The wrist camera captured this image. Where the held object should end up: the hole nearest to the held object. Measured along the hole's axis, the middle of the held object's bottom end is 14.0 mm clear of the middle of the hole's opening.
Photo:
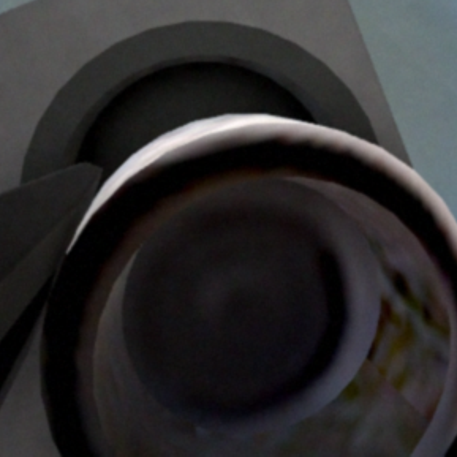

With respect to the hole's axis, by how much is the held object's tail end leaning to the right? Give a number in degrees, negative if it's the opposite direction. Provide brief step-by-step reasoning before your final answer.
Leading end at (246, 288)
20 mm back along its center line: (277, 350)
If it were straight, that would be at (266, 353)
The difference has a component of 11.9 px to the right
At about 8.52 px/mm, that's 11.9 / 8.52 = 1.4 mm
Its tail end leans asin(1.4 / 20) = 4° that way, so its leading end points to the left
=> 4
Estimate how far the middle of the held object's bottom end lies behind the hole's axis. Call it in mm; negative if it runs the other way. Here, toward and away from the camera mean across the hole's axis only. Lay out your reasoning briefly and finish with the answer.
Leading end at (246, 288), hole at (208, 208)
Gap along the axis ≈ 14.0 mm
Pushed straight in, it lands at (238, 259)
Its miss has a component of 57.5 px away from the viewer
Scale that way ≈ 5.24 px/mm
Offset = 57.5 / 5.24 = 11.0 mm
=> 11.0
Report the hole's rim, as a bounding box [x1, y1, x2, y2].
[53, 55, 356, 353]
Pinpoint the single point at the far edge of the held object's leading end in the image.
(285, 447)
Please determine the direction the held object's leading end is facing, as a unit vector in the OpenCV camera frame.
[-0.15, -0.06, 0.99]
